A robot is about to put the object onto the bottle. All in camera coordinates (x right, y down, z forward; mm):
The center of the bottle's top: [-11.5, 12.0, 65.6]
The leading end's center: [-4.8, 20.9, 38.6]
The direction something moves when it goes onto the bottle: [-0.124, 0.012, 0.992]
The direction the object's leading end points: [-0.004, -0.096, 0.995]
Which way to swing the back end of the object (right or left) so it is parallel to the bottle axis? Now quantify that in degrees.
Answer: Right, 7 deg
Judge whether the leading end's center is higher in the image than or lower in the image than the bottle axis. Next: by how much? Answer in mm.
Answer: Lower, 9.3 mm
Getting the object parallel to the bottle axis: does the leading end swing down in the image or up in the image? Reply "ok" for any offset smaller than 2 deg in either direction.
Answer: Down
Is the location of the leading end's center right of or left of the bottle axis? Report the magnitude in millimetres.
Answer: Right, 3.4 mm
